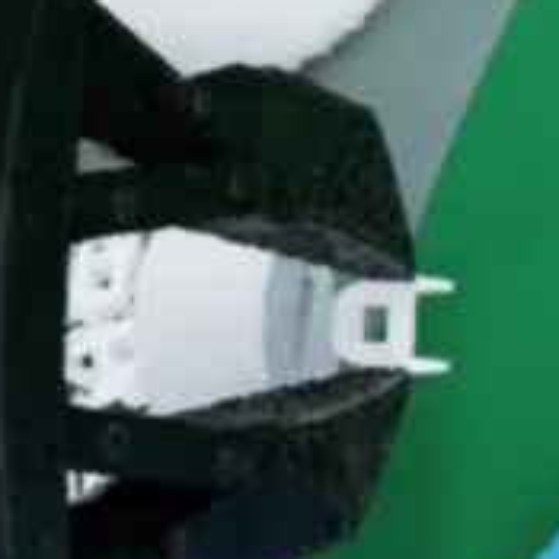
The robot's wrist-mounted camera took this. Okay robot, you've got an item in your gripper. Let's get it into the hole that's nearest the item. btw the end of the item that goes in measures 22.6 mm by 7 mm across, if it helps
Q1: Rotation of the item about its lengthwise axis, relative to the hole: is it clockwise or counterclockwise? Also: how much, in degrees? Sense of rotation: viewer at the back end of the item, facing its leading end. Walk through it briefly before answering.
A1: Across its leading end, its midline runs from (337, 352) to (340, 293)
Matched to the hole, that would run from (332, 351) to (345, 295)
So it's rolled about 18° counterclockwise
Final answer: 18 degrees counterclockwise

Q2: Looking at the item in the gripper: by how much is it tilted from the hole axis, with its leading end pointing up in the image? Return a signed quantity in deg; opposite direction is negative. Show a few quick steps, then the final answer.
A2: Leading end at (338, 323)
20 mm back along its center line: (408, 324)
If it were straight, that would be at (416, 325)
The difference has a component of 0.8 px up in the image
At about 4.15 px/mm, that's 0.8 / 4.15 = 0.2 mm
Its back end leans asin(0.2 / 20) = 1° that way, so its leading end points down in the image
Final answer: -1

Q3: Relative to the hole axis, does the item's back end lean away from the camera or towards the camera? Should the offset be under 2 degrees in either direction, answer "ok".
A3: Towards

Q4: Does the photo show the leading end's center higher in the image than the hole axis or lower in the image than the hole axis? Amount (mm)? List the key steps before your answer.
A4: Leading end at (338, 323), hole at (302, 320)
Gap along the axis ≈ 15.4 mm
Pushed straight in, it lands at (282, 321)
Its miss has a component of 1.8 px down in the image
Scale that way ≈ 3.87 px/mm
Offset = 1.8 / 3.87 = 0.5 mm
Final answer: 0.5 mm lower

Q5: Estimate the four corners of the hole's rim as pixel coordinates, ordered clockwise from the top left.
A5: (304, 266), (315, 282), (301, 374), (288, 361)

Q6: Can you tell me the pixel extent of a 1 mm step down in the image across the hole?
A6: 3.7

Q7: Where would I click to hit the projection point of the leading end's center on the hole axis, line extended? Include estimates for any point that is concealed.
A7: (355, 322)
